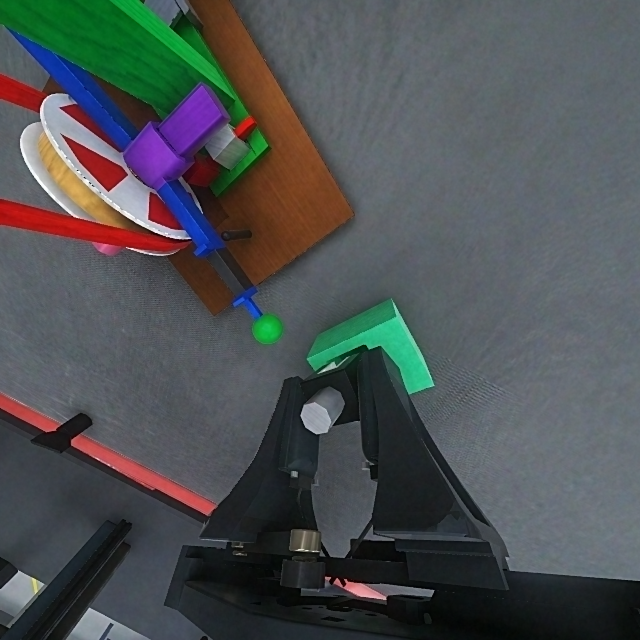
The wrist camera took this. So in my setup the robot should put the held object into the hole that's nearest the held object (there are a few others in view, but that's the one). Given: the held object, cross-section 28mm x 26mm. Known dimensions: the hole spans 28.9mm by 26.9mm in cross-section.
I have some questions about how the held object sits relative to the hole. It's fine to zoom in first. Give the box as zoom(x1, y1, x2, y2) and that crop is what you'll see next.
zoom(260, 290, 460, 490)
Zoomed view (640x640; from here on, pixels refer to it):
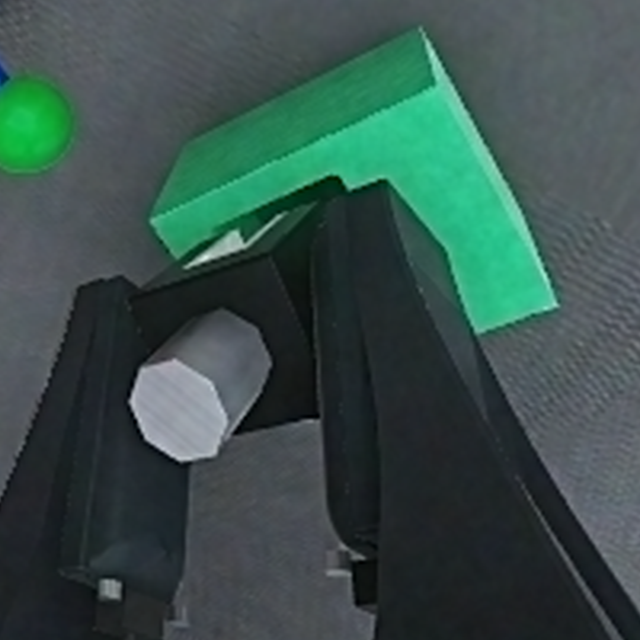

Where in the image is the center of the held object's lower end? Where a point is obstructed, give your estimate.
(287, 283)

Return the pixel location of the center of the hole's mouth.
(304, 255)

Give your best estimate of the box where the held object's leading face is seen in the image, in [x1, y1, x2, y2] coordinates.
[199, 197, 384, 364]

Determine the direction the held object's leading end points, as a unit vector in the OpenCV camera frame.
[0.43, -0.15, 0.89]

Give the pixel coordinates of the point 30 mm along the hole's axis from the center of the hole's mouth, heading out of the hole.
(294, 356)

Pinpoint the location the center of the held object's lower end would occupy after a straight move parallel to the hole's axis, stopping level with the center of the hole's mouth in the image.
(291, 256)

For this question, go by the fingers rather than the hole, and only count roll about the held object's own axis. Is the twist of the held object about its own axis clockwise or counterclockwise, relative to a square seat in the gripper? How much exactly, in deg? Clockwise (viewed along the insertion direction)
0°

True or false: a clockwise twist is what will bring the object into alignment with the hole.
False

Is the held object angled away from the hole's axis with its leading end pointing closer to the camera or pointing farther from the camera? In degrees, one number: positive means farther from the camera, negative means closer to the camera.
10

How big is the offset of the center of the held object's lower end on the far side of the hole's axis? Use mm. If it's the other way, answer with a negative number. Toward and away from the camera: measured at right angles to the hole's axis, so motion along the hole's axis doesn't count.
0.7

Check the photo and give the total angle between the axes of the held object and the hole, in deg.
18
